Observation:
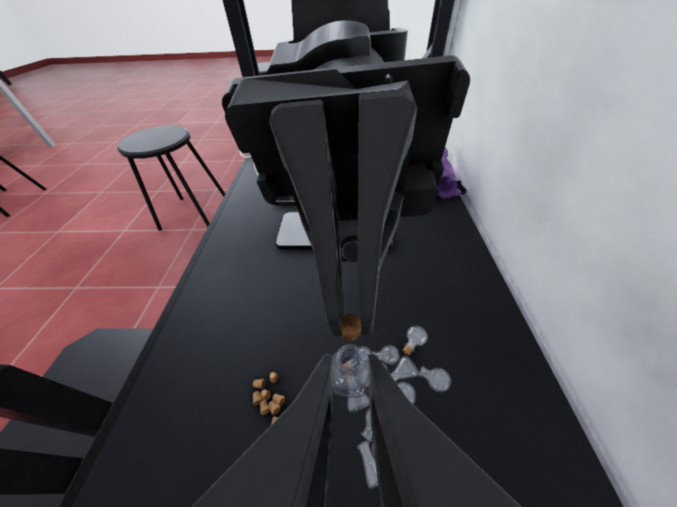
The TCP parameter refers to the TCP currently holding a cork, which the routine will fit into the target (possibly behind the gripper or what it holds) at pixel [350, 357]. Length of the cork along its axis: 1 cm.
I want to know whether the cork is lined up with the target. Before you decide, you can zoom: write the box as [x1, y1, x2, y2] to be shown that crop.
[290, 290, 390, 390]
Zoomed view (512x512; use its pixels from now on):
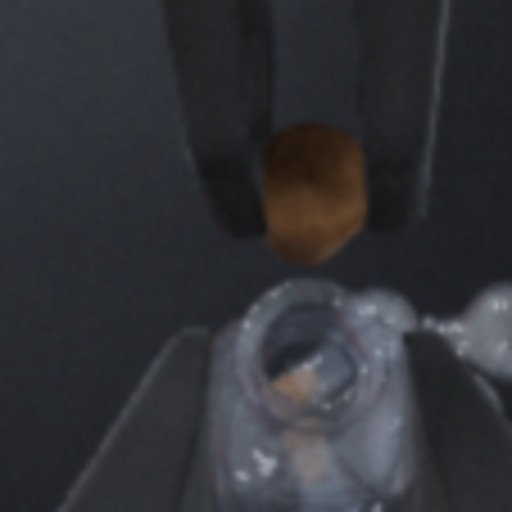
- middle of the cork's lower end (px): (300, 230)
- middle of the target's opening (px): (311, 347)
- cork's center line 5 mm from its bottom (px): (309, 202)
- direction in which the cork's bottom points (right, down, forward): [-0.09, 0.61, 0.79]
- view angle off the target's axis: 21°
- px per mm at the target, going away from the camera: 14.9
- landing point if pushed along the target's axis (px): (300, 254)
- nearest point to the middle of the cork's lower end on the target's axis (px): (311, 324)

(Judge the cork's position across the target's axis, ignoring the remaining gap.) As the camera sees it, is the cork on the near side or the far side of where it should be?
the far side

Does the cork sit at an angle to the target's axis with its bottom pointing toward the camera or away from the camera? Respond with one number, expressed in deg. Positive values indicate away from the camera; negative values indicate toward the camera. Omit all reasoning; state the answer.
4

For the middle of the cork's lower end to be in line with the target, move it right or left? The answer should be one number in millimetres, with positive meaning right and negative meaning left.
0.7

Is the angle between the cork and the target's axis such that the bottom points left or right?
left

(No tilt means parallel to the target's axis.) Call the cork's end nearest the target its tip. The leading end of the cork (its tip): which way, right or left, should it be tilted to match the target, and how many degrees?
Right, 7°
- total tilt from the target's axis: 8°
